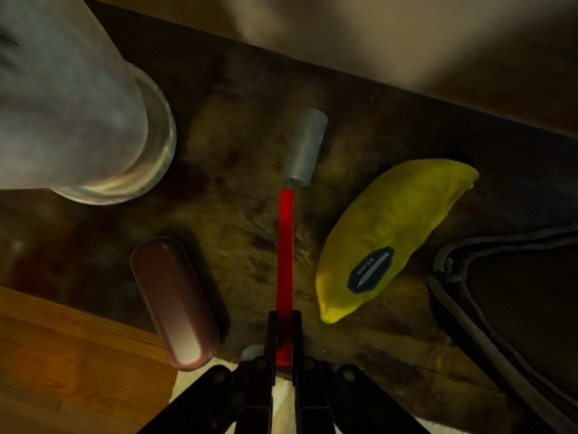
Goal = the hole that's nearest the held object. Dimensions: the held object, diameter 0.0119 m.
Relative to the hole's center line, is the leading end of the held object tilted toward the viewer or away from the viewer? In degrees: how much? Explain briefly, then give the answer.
If it were straight, the held object would be seen about 80° from end-on
It's seen about 63° from end-on
Its tail end leans 80 - 63 = 17° toward the viewer, so its leading end points away from the viewer
=> away, 17°

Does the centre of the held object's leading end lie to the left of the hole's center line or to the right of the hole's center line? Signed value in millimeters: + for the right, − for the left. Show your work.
Leading end at [286, 190], hole at [295, 181]
Gap along the axis ≈ 10.0 mm
Pushed straight in, it lands at [289, 179]
Its miss has a component of 5.6 px to the left
Scale that way ≈ 1.15 px/mm
Offset = 5.6 / 1.15 = 4.9 mm
=> -4.9

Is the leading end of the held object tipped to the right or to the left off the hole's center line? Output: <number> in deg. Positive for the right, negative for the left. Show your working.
Leading end at [286, 190]
50 mm back along its center line: [285, 247]
If it were straight, that would be at [270, 246]
The difference has a component of 14.8 px to the right
At about 1.21 px/mm, that's 14.8 / 1.21 = 12.2 mm
Its tail end leans asin(12.2 / 50) = 14° that way, so its leading end points to the left
=> -14
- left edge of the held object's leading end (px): [280, 190]
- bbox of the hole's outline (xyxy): [287, 178, 302, 184]
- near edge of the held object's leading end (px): [286, 187]
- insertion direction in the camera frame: [0.28, -0.96, 0.05]
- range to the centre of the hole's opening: 18.2 cm
